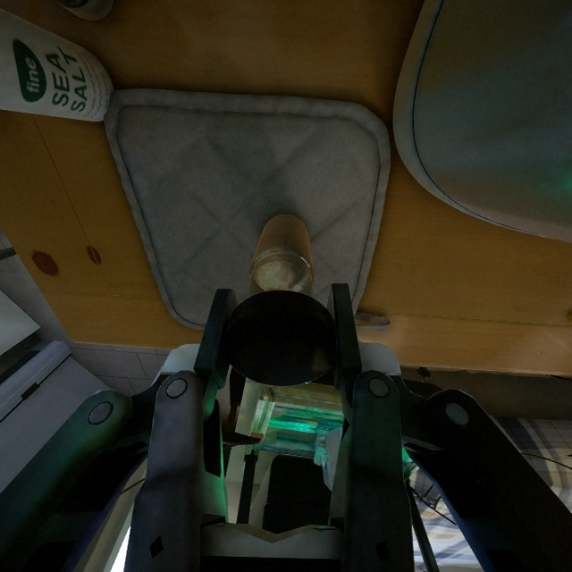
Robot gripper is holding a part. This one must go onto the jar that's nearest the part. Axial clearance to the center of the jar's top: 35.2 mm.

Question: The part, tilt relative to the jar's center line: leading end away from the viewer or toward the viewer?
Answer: toward
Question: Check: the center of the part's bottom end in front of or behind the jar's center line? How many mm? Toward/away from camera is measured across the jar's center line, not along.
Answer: 2 mm in front
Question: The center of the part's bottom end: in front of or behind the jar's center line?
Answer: in front
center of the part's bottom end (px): (281, 332)
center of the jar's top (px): (280, 290)
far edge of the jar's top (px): (278, 315)
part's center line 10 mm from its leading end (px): (280, 351)
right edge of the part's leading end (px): (333, 336)
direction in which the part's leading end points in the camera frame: [0.02, -0.56, 0.83]
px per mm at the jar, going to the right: 1.8
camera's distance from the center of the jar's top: 12.4 cm
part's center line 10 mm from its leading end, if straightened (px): (280, 351)
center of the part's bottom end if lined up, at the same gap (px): (276, 336)
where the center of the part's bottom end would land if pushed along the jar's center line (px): (284, 287)
